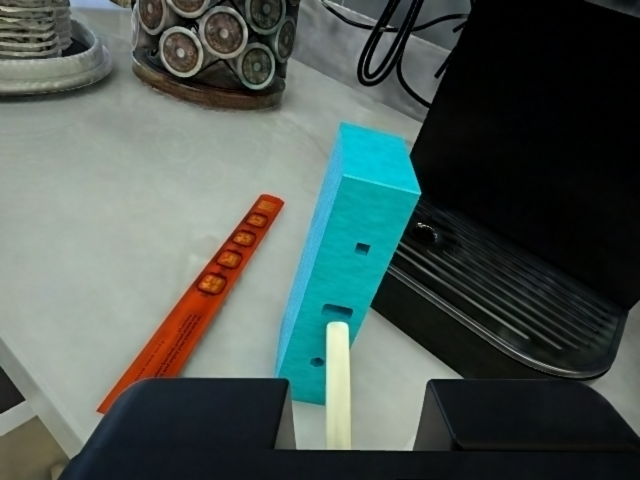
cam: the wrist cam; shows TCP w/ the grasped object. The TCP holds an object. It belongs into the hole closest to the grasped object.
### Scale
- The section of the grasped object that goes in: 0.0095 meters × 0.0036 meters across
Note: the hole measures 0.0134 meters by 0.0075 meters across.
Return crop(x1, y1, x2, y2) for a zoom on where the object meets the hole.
crop(270, 270, 380, 380)
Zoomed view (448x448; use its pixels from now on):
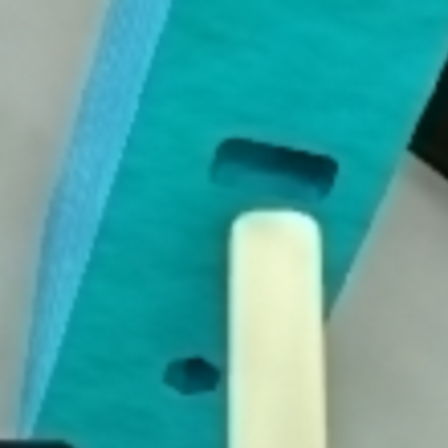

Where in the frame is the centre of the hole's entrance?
x=273, y=171

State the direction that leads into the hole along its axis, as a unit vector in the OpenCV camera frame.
[0.02, -0.59, 0.81]

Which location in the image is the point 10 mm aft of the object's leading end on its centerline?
x=276, y=306

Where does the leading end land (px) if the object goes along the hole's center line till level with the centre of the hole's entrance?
x=274, y=168

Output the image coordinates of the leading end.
x=274, y=214

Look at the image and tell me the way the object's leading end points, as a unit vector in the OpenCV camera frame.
[0.01, -0.80, 0.59]

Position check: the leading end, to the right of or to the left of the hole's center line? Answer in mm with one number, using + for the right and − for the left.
0

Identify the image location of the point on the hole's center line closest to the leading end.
x=273, y=217

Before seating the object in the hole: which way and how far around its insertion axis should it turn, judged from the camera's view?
clockwise 14°

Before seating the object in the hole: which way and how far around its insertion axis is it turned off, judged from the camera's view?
counterclockwise 14°

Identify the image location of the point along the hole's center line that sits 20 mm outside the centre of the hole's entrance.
x=275, y=318

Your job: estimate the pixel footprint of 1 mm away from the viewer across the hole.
6.6

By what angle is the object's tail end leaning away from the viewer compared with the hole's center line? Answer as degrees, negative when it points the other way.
+18

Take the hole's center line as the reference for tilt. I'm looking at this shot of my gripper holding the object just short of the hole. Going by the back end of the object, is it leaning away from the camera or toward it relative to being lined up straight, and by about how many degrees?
Away from the camera, 18°

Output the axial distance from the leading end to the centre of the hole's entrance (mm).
7

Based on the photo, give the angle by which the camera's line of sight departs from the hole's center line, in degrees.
45

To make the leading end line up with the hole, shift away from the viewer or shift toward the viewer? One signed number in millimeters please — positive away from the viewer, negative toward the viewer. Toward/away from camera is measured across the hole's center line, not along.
0

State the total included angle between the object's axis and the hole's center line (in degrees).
18

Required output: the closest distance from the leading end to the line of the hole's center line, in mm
0
